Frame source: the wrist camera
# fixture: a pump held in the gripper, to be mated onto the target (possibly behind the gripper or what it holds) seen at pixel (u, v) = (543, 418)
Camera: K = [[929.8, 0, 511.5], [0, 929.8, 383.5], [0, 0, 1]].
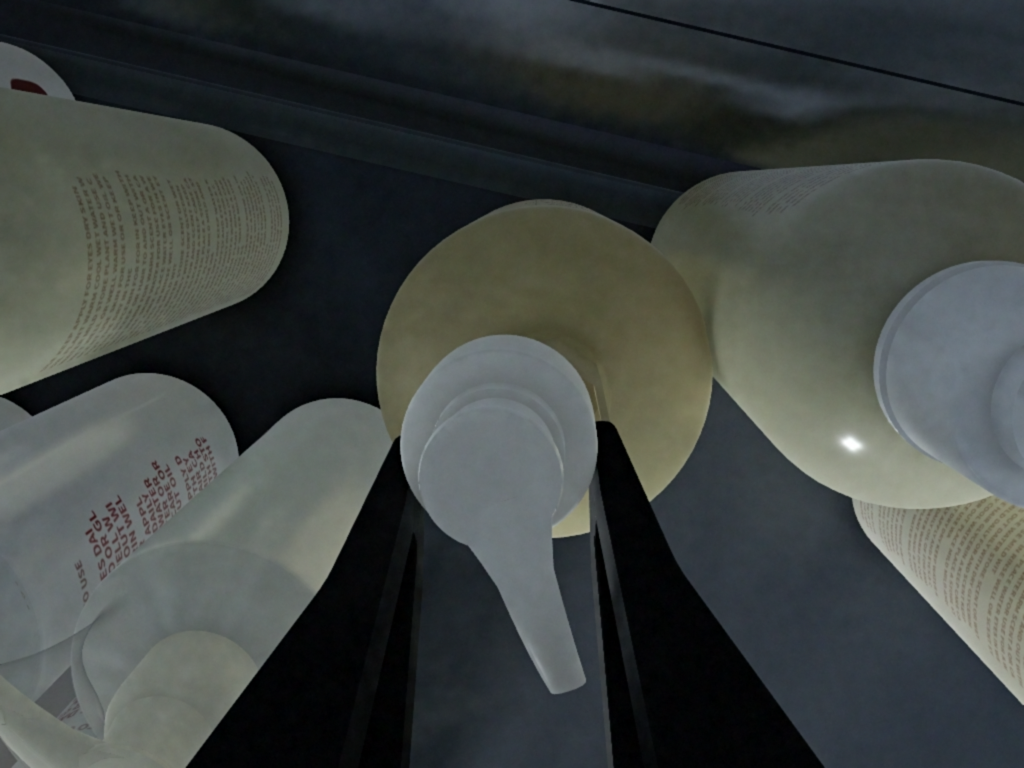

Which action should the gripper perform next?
Tilt the pump's tail end 4° down in the image, pivoting on its leading end. Move the pump 6.5 mm right and 1.7 mm down in the image. Then slide it straight on.
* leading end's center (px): (504, 423)
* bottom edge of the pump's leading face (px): (504, 509)
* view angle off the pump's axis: 11°
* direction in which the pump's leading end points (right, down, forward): [0.04, -0.14, 0.99]
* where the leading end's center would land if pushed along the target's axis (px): (506, 409)
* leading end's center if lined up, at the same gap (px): (543, 433)
